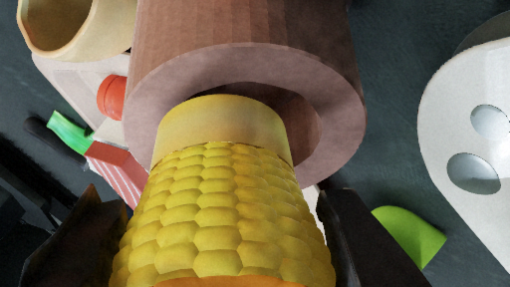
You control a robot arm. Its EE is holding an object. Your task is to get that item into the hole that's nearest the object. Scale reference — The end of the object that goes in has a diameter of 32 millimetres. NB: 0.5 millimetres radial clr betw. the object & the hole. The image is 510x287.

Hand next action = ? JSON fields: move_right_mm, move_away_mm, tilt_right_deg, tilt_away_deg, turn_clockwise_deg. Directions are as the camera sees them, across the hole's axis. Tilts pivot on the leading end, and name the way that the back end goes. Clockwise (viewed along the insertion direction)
{"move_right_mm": 4.9, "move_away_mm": 4.4, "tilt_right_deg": 0, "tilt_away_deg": -1, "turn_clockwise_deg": 0}
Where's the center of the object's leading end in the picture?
(222, 134)
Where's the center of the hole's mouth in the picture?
(245, 135)
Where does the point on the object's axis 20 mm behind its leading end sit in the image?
(222, 220)
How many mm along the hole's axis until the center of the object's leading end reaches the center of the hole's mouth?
3.1 mm
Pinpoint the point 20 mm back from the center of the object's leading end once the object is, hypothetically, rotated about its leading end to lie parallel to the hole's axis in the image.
(222, 219)
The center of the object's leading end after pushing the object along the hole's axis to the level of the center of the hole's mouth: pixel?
(222, 122)
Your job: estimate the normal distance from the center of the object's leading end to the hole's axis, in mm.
6.5
